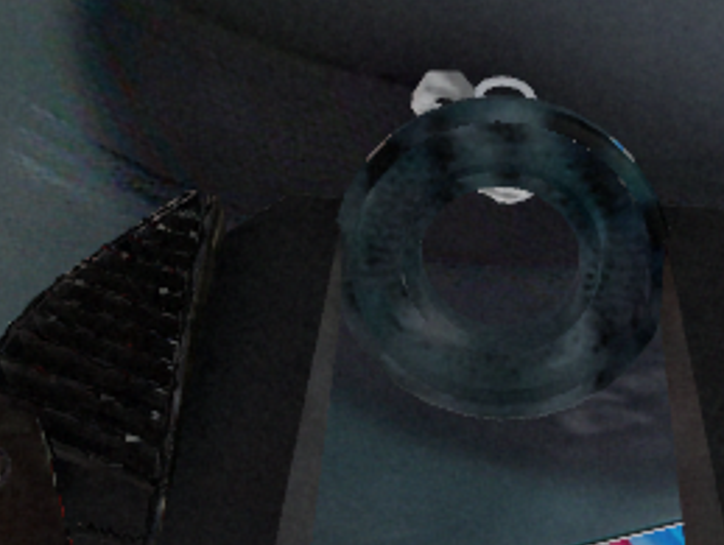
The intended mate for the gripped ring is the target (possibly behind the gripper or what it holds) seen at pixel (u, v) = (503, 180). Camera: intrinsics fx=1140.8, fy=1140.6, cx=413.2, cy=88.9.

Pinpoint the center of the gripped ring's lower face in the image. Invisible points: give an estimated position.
(500, 251)

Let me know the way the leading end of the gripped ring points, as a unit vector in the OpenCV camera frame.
[0.09, -0.23, 0.97]

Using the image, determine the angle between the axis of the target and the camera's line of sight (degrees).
43.9

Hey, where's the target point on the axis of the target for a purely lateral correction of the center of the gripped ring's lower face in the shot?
(503, 253)

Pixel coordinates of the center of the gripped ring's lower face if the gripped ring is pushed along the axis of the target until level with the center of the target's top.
(500, 179)

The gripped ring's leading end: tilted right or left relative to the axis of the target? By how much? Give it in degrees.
0.7° right

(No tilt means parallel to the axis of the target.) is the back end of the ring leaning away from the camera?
no

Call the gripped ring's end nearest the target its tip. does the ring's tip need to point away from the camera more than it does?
no
